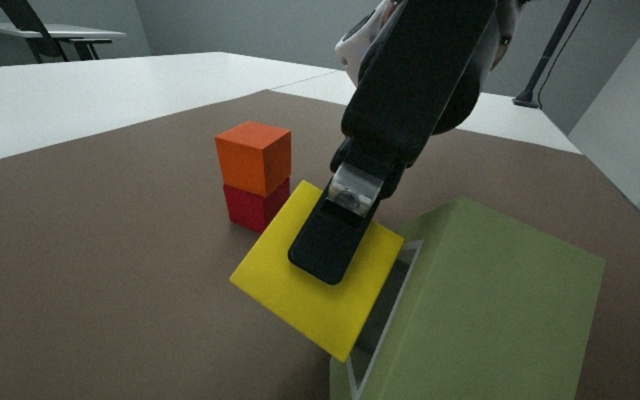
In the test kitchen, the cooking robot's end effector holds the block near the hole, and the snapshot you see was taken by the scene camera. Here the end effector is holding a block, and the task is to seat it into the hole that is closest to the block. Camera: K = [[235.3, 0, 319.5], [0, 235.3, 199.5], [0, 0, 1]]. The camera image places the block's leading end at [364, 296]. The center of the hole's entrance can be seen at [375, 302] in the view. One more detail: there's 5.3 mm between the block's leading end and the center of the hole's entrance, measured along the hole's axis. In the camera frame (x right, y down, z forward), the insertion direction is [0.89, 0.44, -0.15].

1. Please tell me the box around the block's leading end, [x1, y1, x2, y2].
[332, 238, 406, 365]
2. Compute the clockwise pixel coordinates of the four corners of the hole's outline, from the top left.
[385, 253], [417, 248], [357, 392], [346, 340]
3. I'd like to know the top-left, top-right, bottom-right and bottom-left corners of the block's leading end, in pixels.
[375, 257], [406, 238], [344, 365], [332, 339]
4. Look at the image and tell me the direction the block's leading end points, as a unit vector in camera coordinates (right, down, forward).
[0.85, 0.50, -0.18]
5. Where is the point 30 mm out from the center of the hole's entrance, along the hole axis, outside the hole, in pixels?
[315, 270]
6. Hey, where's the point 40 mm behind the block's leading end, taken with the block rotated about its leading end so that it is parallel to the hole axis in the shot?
[287, 254]
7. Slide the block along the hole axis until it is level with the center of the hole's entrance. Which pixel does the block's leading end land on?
[375, 302]
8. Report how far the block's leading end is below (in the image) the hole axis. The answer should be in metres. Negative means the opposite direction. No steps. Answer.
-0.0004
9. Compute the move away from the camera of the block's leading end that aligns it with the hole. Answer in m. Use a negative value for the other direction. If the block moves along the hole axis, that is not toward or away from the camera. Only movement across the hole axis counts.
-0.0005
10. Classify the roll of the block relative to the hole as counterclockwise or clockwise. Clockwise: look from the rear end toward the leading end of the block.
Counterclockwise
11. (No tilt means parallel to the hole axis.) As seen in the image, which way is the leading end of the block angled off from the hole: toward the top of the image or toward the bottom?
bottom
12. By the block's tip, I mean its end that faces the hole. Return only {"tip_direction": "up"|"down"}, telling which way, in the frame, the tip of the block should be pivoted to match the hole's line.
{"tip_direction": "up"}
